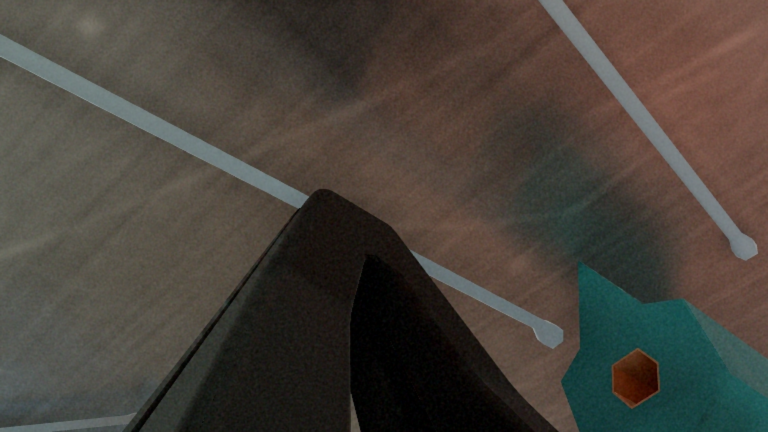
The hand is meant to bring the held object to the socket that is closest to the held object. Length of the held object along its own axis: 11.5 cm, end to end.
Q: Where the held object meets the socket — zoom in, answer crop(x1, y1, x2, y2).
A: crop(380, 102, 710, 432)
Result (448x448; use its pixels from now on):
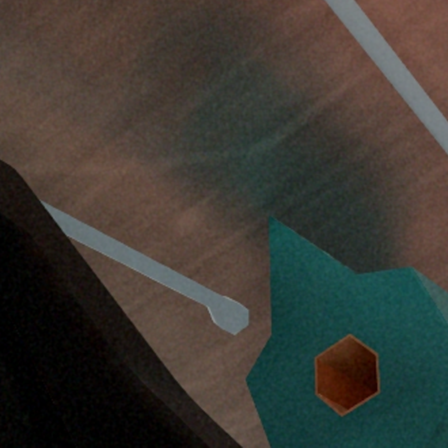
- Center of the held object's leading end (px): [241, 321]
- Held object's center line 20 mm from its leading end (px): [148, 273]
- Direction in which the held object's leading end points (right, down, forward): [0.75, 0.41, 0.52]
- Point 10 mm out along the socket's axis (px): [298, 346]
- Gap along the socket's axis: 3.6 mm
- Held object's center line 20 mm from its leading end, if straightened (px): [145, 265]
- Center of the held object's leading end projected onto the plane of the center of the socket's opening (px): [257, 330]
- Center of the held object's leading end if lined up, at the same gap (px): [329, 364]

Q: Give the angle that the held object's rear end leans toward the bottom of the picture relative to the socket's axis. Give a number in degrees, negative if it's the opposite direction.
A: 2

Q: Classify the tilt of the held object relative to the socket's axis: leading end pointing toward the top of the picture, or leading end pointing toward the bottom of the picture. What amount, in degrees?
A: 2° up

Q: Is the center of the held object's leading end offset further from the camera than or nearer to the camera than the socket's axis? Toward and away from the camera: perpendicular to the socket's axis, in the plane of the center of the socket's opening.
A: Further

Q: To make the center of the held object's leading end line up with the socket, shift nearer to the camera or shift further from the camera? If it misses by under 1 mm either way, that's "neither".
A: Nearer

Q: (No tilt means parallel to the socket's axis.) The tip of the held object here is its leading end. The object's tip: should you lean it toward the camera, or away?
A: toward

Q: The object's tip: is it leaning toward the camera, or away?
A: away
